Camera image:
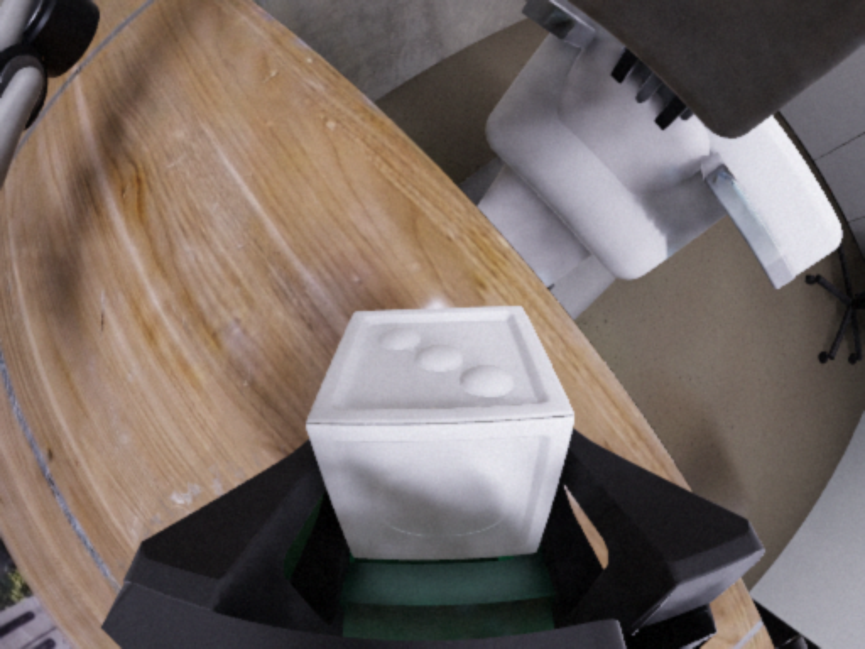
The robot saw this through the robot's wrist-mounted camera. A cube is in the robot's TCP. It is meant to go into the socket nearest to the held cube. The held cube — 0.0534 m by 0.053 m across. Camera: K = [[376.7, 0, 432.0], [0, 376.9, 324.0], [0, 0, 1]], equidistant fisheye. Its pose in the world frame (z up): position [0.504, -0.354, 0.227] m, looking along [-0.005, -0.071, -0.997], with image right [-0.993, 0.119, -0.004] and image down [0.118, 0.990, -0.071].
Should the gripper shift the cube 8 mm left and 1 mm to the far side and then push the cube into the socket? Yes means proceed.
No. Swing the cube's tail end 8 degrees to the far side, pivoting on its leading end. Then make that move, and push it straight in.
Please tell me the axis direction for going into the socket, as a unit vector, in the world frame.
[0.07, 0.92, -0.38]
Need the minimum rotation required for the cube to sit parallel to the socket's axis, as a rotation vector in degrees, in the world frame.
[8, -1, 0]
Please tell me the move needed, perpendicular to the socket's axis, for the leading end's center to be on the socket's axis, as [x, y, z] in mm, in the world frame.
[7.6, -0.7, -0.4]
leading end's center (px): (443, 490)
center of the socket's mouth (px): (420, 498)
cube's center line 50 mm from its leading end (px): (439, 363)
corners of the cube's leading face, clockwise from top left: (373, 437), (511, 432), (537, 554), (352, 559)
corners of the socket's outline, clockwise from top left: (355, 450), (492, 446), (515, 559), (323, 559)
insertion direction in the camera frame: [0.04, 0.95, 0.32]
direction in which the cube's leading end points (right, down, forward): [0.04, 0.90, 0.44]
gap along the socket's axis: 4 mm
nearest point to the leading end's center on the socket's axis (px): (420, 490)
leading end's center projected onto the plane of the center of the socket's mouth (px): (443, 498)
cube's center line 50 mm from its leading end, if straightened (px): (438, 350)
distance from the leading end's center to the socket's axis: 8 mm
